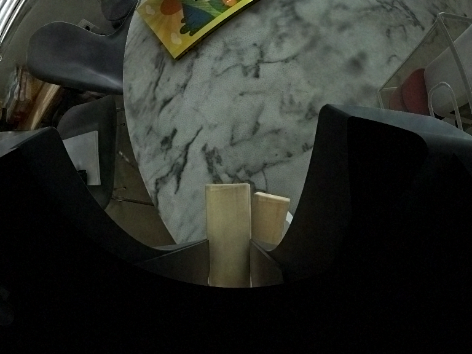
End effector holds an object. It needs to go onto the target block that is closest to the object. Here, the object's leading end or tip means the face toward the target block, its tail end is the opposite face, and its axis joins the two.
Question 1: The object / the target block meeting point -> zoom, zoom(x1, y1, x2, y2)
zoom(110, 140, 310, 340)
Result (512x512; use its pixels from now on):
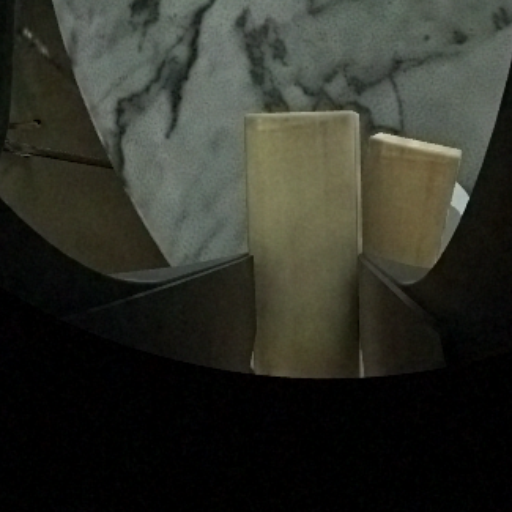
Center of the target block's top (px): (384, 280)
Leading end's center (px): (312, 269)
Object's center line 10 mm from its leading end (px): (305, 279)
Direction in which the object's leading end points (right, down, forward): [0.13, 0.07, 0.99]
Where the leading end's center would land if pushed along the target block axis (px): (333, 248)
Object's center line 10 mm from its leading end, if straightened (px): (298, 282)

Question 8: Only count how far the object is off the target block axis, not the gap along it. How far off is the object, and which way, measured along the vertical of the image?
8.1 mm toward the top

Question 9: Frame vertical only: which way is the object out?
Toward the top

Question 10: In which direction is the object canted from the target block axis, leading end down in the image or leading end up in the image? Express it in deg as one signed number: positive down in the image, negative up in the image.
5

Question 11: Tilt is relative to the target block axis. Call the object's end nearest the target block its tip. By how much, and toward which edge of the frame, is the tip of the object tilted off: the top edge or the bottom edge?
5° toward the bottom edge

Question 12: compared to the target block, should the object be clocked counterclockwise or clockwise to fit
clockwise

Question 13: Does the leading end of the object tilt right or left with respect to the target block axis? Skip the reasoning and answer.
Left

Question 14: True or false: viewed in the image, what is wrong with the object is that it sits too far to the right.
False

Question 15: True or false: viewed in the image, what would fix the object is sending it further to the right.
True
